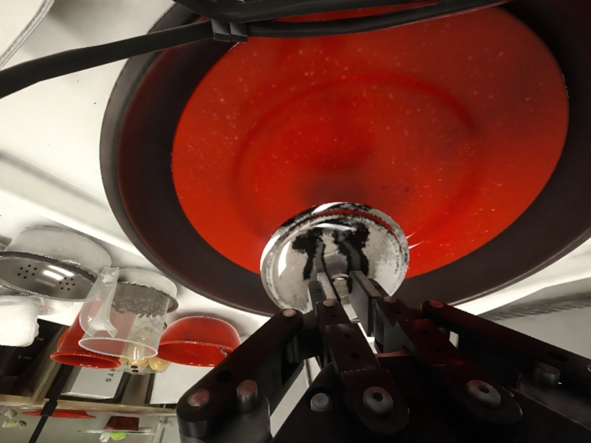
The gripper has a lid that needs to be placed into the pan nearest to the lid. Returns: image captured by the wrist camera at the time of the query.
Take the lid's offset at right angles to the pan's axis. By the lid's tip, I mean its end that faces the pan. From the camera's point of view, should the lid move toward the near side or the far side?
Toward the far side.
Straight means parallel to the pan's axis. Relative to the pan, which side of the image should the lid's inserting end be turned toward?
Right
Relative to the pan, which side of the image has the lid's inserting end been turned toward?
Left
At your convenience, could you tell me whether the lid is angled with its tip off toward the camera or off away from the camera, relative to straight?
Away
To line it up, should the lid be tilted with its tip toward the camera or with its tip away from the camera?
Tilt it 21° with its tip toward the camera.
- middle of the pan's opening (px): (351, 246)
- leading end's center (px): (334, 268)
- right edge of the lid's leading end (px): (408, 255)
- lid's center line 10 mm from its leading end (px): (337, 279)
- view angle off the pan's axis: 56°
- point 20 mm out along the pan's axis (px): (354, 272)
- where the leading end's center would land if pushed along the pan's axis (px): (332, 245)
